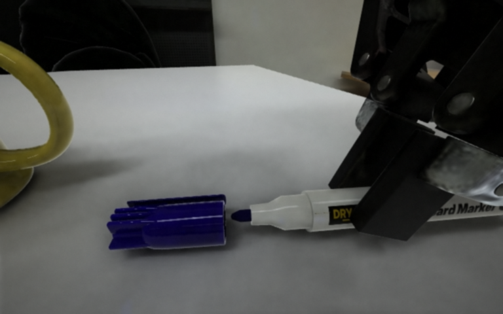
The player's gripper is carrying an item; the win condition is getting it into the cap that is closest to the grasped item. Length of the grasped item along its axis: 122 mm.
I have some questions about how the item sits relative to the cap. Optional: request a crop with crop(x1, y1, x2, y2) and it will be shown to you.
crop(190, 170, 290, 270)
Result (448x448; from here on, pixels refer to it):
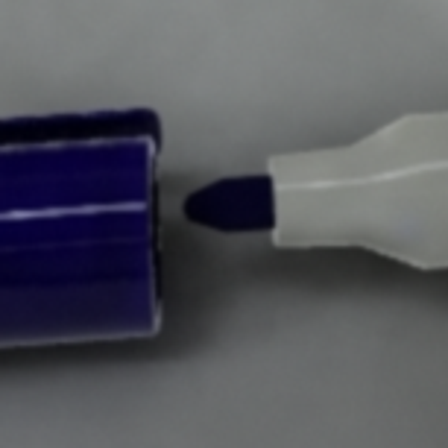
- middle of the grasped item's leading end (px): (182, 208)
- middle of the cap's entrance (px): (155, 232)
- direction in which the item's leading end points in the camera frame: [-1.00, 0.05, -0.08]
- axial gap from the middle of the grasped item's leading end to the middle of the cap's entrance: 2 mm
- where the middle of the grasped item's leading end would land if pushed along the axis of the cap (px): (154, 210)
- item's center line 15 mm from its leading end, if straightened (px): (361, 196)
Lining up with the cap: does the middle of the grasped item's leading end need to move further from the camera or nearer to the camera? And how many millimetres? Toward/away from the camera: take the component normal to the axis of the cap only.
Hard to tell from this view: somewhere between 11 mm nearer and 9 mm further. A closer look or another angle would help.
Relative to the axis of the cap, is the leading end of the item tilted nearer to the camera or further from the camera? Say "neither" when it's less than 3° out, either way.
neither
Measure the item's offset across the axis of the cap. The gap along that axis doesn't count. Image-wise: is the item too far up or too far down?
Too far up
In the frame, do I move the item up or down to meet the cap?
down
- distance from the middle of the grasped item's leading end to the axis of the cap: 2 mm
